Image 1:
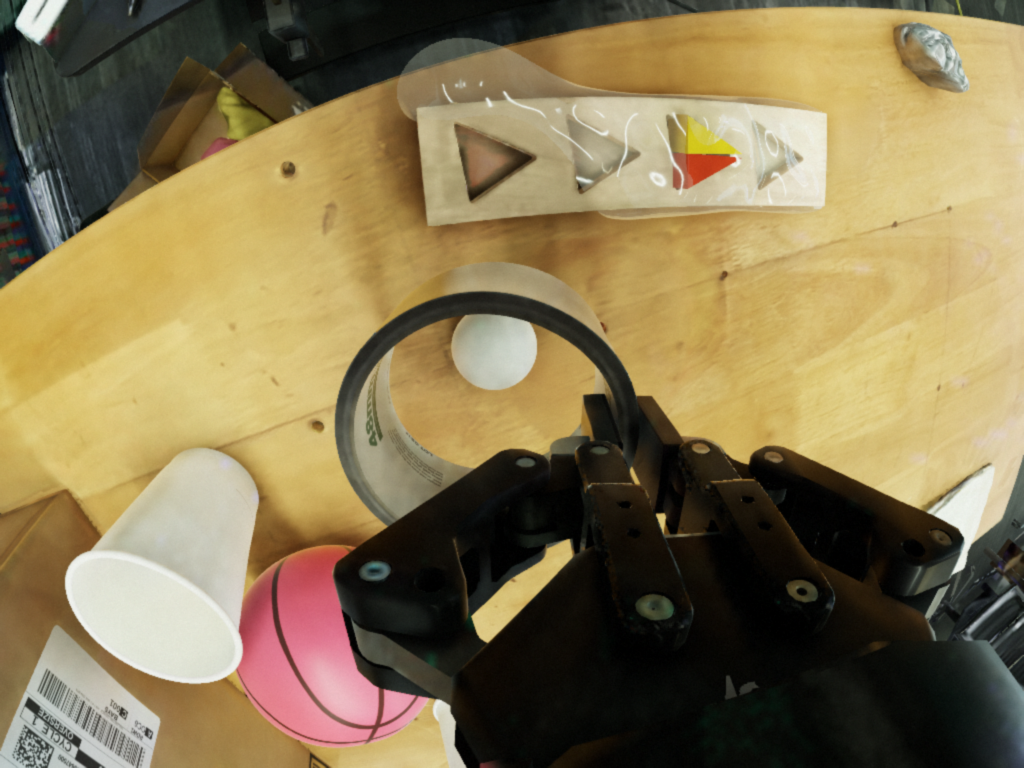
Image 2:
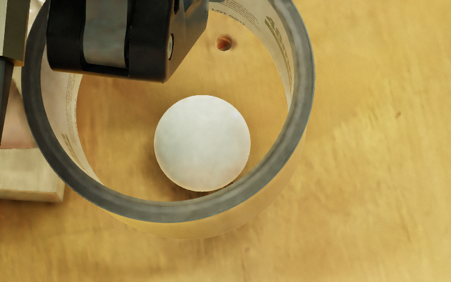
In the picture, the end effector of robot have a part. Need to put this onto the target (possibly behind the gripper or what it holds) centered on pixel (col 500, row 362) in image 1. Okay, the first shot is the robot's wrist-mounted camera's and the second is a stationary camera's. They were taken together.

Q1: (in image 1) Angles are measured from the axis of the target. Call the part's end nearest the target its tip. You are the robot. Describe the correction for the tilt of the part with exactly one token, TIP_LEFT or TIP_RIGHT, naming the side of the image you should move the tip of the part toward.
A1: TIP_LEFT
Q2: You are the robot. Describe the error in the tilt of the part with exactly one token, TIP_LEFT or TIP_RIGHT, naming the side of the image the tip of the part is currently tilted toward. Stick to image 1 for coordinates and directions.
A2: TIP_RIGHT
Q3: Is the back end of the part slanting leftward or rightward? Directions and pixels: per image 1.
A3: It slants leftward.
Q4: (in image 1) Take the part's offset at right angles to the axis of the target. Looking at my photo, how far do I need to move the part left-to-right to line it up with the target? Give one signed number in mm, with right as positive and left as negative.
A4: +6 mm
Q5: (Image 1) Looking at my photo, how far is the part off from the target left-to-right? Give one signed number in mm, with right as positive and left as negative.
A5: -6 mm
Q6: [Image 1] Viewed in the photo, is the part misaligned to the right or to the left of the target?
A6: Left
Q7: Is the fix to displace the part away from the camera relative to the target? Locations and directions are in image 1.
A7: Yes
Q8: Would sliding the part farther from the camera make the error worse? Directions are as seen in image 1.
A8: No
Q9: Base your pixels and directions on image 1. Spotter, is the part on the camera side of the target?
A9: Yes
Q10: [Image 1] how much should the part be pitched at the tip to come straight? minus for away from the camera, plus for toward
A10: +5°
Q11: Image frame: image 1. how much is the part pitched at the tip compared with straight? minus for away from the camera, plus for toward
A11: -5°
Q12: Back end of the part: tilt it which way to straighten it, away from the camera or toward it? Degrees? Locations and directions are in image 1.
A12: Away from the camera, 5°
